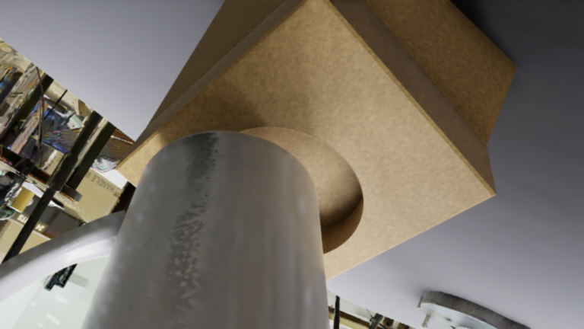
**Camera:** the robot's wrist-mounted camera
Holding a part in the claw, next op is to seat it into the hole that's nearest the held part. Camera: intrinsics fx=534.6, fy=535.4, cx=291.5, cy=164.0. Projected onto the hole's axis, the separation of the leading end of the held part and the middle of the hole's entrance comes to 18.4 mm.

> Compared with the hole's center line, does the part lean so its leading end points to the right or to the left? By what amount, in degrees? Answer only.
12° left
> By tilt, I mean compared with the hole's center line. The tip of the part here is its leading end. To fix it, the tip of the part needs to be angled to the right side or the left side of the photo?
It needs to be angled to the right side.
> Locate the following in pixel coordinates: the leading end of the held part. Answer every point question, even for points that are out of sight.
(229,195)
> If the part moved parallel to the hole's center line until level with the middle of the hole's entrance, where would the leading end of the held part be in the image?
(241,169)
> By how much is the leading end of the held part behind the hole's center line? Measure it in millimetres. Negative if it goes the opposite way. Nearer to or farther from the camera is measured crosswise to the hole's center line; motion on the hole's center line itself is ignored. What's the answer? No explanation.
-7.8
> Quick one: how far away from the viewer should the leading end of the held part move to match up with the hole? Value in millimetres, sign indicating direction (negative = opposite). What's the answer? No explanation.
7.8
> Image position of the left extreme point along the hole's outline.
(201,168)
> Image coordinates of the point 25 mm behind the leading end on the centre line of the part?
(223,243)
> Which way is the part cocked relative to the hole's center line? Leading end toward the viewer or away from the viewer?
toward
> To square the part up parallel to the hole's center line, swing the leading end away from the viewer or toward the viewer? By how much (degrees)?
5° away
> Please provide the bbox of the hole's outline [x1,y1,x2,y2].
[200, 127, 362, 258]
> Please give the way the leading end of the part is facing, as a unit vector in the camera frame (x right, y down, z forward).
[0.01, -0.69, 0.73]
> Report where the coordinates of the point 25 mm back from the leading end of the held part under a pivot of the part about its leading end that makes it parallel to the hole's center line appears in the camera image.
(211,236)
